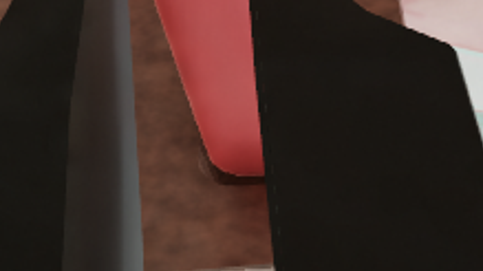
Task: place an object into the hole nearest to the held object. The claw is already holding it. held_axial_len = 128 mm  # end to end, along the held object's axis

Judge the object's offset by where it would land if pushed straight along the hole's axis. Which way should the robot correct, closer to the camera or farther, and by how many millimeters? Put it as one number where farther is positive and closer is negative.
+3.8 mm

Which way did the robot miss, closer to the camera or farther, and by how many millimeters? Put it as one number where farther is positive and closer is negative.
-3.8 mm

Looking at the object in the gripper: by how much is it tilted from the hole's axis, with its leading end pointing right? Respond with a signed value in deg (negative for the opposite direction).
-1

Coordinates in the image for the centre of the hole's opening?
(262, 149)

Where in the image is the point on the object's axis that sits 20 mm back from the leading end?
(244, 101)

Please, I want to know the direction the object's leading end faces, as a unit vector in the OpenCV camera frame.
[0.15, 0.60, 0.79]

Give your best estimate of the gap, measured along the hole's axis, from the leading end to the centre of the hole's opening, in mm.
1.5

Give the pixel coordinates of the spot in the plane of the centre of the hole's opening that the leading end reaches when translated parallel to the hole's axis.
(265, 172)

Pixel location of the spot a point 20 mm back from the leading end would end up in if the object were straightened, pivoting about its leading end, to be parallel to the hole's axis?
(242, 102)

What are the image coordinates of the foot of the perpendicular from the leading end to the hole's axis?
(260, 144)
